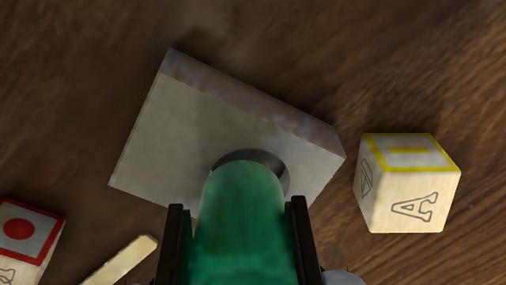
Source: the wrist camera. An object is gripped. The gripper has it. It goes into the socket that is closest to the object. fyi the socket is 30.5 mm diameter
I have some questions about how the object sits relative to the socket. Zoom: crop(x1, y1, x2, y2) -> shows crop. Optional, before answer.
crop(110, 45, 350, 285)
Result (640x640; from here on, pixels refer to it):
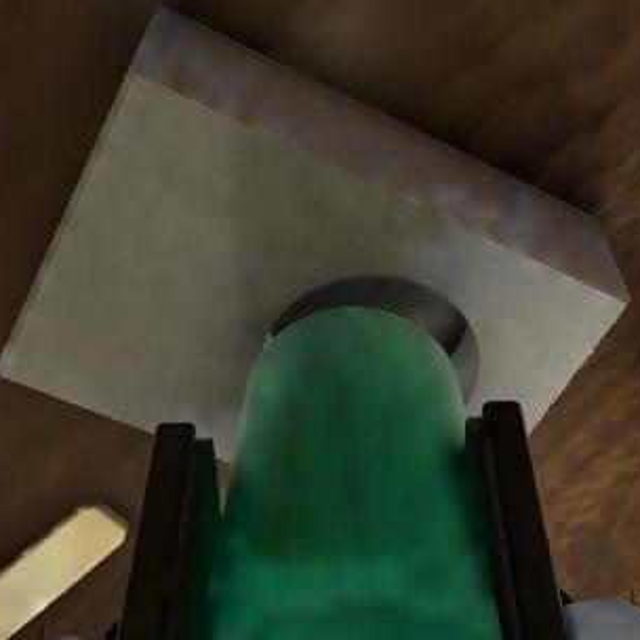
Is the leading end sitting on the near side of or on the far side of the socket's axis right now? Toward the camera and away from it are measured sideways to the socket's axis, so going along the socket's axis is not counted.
far side
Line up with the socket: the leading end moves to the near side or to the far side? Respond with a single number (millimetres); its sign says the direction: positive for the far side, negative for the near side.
-1.5
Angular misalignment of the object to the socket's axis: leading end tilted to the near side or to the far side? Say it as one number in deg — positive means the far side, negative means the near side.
9
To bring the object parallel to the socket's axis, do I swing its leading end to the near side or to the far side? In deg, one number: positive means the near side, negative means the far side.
9
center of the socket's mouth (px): (370, 368)
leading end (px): (353, 403)
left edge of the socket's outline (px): (261, 372)
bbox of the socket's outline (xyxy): [262, 275, 479, 452]
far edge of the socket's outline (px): (373, 453)
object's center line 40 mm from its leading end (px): (355, 592)
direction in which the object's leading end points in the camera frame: [-0.03, -0.36, 0.93]
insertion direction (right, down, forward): [-0.03, -0.51, 0.86]
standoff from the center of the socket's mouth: 5.8 mm
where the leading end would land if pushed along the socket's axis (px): (352, 377)
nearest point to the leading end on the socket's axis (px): (372, 393)
